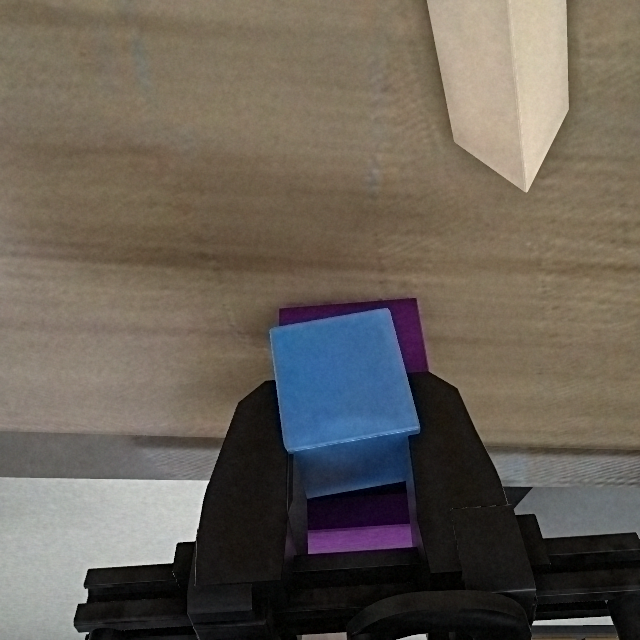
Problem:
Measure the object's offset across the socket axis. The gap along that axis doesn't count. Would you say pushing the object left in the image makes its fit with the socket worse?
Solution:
Yes
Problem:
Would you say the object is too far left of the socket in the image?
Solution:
Yes
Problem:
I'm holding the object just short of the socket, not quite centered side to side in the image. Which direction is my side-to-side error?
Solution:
Leftward.
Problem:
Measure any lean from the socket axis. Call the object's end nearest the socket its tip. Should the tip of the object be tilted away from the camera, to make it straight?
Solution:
No
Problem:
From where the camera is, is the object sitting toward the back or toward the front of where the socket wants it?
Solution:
front
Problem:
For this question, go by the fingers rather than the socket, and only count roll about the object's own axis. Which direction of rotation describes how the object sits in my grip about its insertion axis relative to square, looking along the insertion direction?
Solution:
Counterclockwise
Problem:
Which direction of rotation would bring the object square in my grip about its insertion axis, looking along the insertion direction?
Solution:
Clockwise
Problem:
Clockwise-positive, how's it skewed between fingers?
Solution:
-6°
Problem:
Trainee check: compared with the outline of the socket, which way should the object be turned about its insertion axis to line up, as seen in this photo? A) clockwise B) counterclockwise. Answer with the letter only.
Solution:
A
